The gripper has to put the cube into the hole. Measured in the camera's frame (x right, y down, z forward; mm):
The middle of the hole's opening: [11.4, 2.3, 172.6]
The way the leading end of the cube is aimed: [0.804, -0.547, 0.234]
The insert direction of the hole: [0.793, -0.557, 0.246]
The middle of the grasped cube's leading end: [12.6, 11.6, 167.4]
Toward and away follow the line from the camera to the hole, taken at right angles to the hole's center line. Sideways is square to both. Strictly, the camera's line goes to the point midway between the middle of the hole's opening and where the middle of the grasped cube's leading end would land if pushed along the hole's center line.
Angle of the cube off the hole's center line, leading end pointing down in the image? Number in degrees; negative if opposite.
1
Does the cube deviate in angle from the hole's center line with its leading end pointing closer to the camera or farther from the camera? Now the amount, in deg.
1° closer
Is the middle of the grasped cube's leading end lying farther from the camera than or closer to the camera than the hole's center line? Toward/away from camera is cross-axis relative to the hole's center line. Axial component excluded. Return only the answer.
Closer
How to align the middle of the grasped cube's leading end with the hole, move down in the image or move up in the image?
Up
